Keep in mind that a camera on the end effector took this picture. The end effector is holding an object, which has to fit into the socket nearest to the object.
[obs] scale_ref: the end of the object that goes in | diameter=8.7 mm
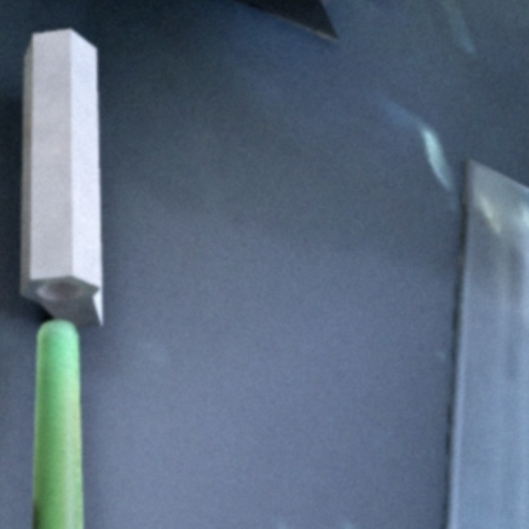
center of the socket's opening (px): (60, 291)
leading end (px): (58, 326)
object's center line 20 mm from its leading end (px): (57, 417)
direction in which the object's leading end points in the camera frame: [-0.06, -0.86, 0.51]
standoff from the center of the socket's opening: 6 mm
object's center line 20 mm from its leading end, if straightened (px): (58, 423)
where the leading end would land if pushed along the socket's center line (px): (58, 298)

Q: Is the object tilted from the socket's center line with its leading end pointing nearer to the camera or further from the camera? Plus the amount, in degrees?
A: 10 degrees further

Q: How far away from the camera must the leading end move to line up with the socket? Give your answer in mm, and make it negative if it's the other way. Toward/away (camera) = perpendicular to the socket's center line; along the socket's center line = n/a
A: -3

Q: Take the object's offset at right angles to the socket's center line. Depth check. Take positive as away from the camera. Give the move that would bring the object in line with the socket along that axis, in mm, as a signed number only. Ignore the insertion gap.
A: -3
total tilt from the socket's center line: 10 degrees
